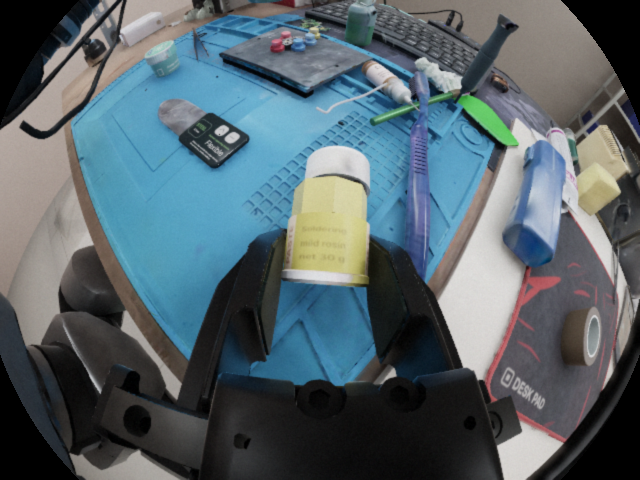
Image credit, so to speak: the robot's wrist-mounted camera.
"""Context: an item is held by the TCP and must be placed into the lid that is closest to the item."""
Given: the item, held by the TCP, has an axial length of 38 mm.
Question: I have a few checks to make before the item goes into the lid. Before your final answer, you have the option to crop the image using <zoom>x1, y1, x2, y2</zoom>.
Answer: <zoom>160, 30, 470, 340</zoom>
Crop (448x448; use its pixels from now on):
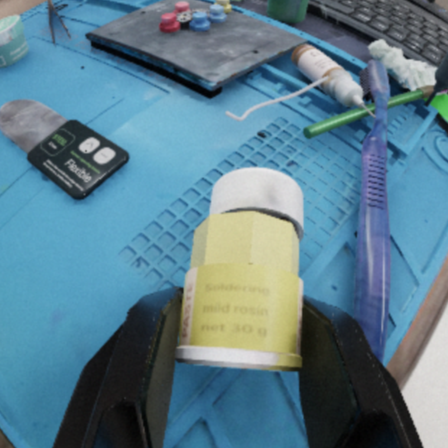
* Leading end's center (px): (247, 234)
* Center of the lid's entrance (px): (255, 233)
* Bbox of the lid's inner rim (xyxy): [211, 209, 299, 253]
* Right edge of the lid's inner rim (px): (299, 237)
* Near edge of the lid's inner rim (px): (257, 209)
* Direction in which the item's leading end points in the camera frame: [0.08, -0.98, 0.19]
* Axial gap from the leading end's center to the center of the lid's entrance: 11.6 mm
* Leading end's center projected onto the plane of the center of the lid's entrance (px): (249, 201)
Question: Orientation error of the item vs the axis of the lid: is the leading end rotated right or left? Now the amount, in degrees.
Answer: 0°
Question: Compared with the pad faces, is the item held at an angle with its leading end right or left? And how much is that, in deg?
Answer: 1° right
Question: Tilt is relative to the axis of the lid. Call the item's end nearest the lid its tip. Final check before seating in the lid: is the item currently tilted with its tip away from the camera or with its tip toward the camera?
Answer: It is tilted with its tip 6° toward the camera.
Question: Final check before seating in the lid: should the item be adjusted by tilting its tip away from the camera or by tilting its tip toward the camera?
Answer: It should be adjusted by tilting its tip 6° away from the camera.
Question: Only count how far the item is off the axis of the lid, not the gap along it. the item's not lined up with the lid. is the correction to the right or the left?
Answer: to the right
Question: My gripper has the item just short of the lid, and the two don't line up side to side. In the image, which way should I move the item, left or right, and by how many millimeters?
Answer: Right, 2.6 mm
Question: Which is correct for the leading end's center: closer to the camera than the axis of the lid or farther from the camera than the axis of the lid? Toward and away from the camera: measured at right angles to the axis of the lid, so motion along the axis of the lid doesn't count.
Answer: Closer
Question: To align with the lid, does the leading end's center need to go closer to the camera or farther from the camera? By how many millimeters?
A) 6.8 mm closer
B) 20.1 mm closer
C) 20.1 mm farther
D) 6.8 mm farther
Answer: C
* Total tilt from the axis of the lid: 6°
